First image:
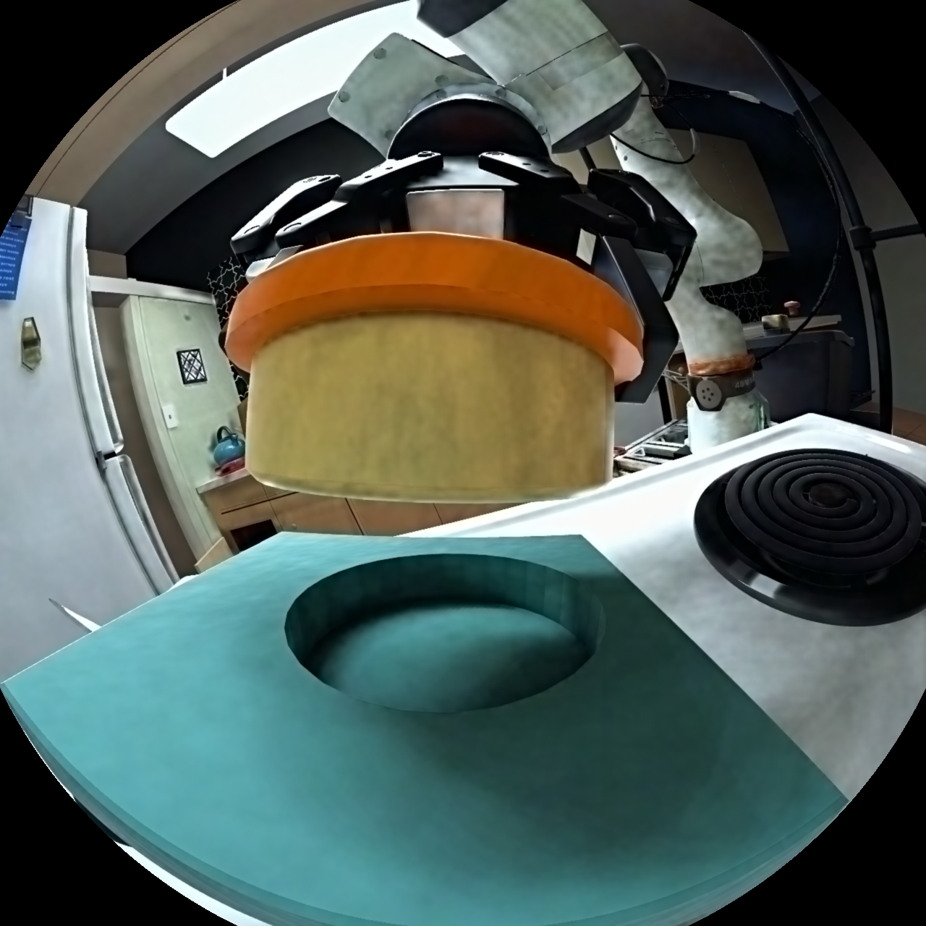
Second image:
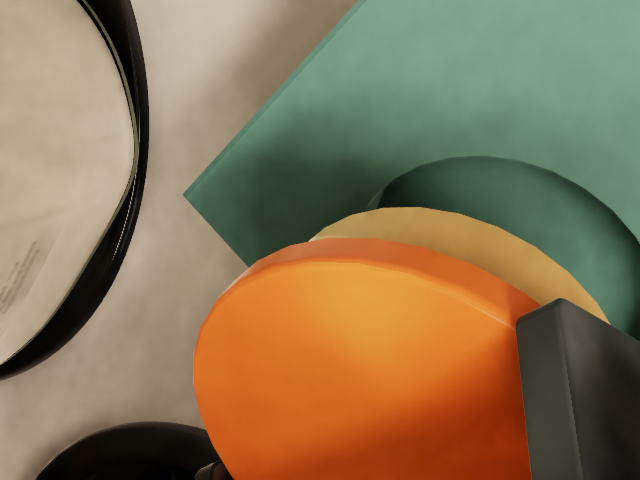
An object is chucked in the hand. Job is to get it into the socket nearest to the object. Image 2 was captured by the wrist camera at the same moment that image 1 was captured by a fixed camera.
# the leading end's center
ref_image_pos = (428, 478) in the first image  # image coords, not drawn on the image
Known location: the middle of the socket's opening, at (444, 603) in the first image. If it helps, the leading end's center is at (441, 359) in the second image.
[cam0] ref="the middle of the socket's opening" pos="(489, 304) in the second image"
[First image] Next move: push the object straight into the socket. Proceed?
Not yet. Tilt the object's rear end 3° left and 2° closer to the camera, pivoting on its leading end. Move the object 2.5 mm right and 4.5 mm farther from the camera. Then guide it straight in.
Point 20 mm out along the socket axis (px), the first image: (442, 518)
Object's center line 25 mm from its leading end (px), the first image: (434, 352)
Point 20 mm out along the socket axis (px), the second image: (463, 355)
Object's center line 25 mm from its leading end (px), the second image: (394, 451)
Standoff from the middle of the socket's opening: 29.0 mm
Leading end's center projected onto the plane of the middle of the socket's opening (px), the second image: (482, 284)
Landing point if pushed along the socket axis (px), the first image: (433, 612)
